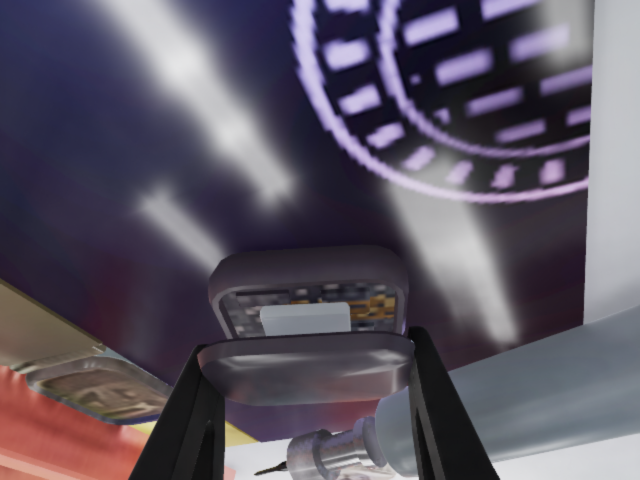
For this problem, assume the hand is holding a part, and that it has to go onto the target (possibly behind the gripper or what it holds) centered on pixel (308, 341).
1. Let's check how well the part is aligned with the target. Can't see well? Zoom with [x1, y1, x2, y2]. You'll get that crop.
[130, 150, 460, 480]
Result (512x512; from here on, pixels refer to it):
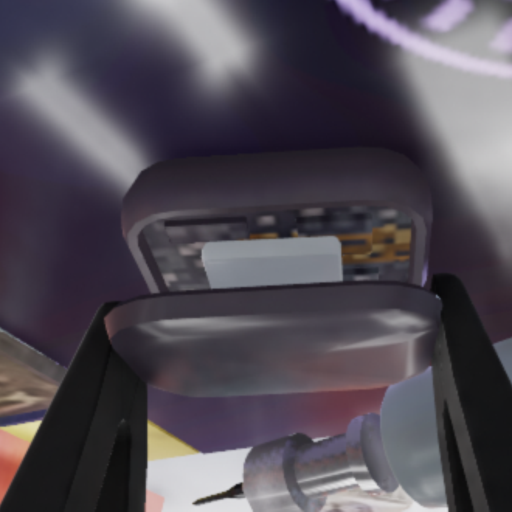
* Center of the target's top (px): (277, 297)
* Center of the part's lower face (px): (279, 333)
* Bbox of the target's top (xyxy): [198, 253, 345, 333]
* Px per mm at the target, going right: 6.6
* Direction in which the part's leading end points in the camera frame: [-0.03, -0.85, 0.53]
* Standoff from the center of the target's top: 9.8 mm
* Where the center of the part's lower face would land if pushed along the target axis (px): (279, 268)
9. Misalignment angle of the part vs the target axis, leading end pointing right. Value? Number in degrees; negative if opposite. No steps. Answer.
-1
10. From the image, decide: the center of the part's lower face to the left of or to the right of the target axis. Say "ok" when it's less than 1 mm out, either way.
ok
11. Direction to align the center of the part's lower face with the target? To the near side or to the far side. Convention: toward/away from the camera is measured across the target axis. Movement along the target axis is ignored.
Far side
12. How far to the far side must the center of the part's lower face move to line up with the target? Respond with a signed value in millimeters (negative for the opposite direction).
+8.7
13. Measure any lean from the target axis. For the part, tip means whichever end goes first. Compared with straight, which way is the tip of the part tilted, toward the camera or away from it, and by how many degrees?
Toward the camera, 6°
